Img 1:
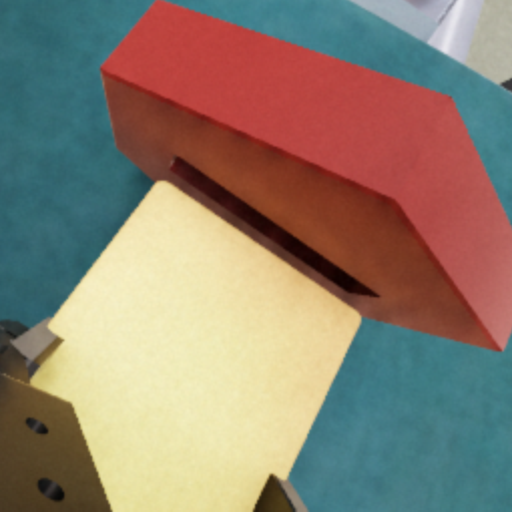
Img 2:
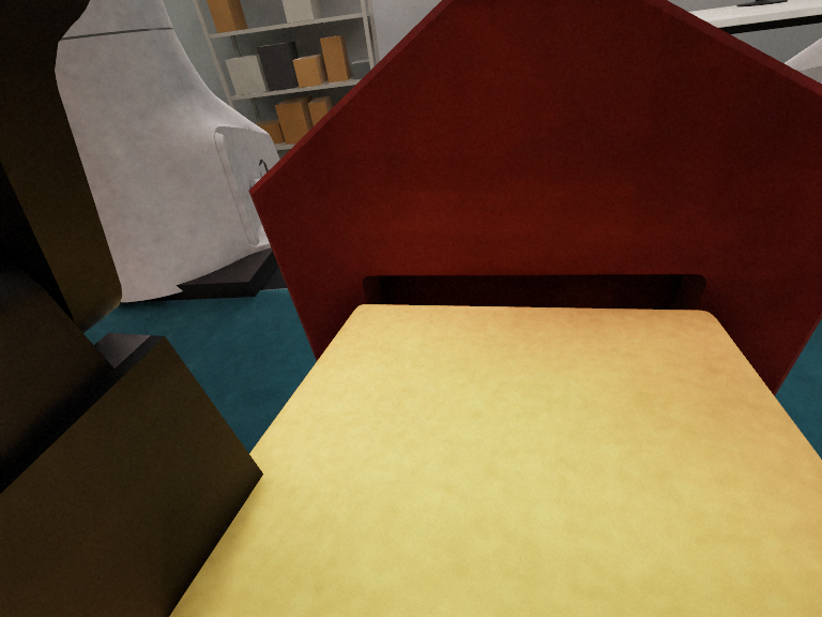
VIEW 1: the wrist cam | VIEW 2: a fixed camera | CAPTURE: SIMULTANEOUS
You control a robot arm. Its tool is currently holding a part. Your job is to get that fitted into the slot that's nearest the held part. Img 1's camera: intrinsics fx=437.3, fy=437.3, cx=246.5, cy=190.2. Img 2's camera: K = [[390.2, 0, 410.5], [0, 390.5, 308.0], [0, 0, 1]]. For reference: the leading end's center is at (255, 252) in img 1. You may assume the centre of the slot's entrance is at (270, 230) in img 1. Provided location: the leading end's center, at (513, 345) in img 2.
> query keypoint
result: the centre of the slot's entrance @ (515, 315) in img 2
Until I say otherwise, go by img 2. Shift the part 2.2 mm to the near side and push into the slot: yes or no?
No. Swing the part's rear end 7° to the far side, pivoting on its leading end. Then make that move, and guide it straight in.
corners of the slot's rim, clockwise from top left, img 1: (174, 152), (383, 298), (347, 292), (168, 169)
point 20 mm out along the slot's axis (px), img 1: (233, 291)
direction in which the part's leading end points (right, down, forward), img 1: [0.49, -0.78, 0.38]
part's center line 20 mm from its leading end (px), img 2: (512, 414)
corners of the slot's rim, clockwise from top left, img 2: (360, 275), (710, 274), (679, 358), (378, 345)
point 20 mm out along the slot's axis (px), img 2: (513, 384)
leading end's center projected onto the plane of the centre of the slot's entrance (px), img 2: (514, 323)
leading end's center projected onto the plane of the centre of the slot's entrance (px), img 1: (268, 230)
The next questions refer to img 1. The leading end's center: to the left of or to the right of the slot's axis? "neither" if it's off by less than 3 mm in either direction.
neither
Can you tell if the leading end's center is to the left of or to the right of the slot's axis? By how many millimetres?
0.6 mm left
